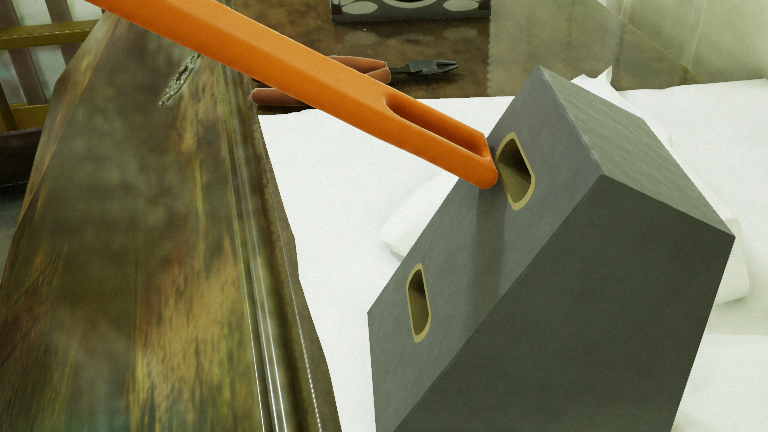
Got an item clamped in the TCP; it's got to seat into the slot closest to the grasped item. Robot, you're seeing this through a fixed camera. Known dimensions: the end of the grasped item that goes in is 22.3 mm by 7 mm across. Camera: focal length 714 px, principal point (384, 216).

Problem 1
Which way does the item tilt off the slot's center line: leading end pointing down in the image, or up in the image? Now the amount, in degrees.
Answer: 1° down
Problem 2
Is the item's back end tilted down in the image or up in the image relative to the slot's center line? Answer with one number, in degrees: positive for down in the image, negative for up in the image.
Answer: -1
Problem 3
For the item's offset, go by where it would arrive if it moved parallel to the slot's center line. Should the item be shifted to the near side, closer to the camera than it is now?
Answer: Yes
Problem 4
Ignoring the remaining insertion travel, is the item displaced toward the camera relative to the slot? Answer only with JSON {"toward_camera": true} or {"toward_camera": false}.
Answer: {"toward_camera": false}
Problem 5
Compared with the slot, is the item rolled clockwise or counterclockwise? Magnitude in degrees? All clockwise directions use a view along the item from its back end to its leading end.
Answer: 1° clockwise
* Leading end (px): (489, 163)
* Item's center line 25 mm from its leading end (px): (405, 124)
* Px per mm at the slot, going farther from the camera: 1.9
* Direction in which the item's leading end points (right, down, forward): [0.87, 0.36, 0.33]
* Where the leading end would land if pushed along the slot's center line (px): (494, 166)
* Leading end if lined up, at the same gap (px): (508, 167)
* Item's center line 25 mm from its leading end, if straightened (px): (404, 125)
